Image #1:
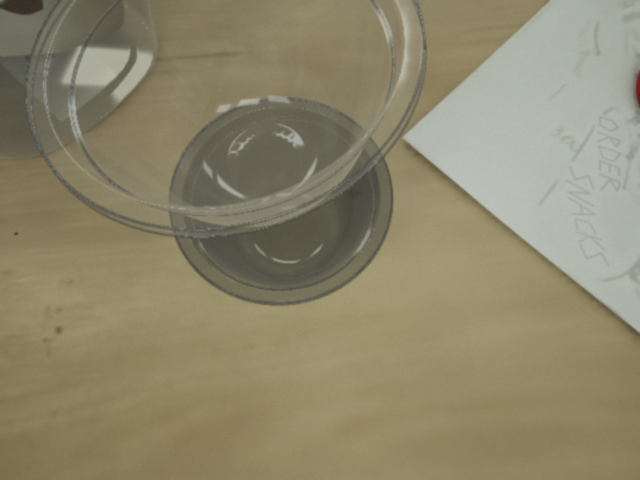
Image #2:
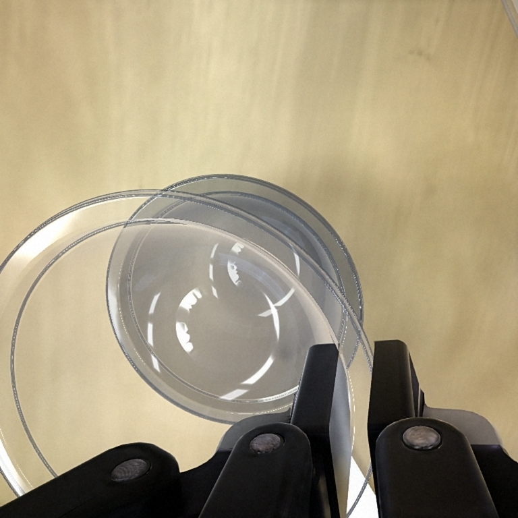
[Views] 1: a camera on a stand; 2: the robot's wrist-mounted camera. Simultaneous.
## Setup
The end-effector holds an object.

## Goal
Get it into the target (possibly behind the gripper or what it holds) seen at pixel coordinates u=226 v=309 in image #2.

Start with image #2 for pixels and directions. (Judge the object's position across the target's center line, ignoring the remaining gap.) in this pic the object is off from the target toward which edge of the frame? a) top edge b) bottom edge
a
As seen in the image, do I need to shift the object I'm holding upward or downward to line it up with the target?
downward
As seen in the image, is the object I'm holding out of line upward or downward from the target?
upward
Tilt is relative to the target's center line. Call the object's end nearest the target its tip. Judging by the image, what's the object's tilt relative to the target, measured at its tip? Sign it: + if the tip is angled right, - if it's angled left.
-2.1°
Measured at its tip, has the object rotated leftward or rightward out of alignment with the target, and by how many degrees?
Leftward, 2.1°
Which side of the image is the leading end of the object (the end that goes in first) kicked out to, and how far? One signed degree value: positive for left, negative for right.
2.1°
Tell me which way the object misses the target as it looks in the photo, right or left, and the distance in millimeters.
Right, 4 millimeters
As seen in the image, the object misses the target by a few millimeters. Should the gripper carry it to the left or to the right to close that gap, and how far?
To the left, 4 mm
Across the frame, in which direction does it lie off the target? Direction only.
right
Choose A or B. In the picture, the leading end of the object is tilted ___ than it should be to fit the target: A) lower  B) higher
A
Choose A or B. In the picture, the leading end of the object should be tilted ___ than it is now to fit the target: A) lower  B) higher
B
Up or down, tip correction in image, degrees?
Up 3.9°
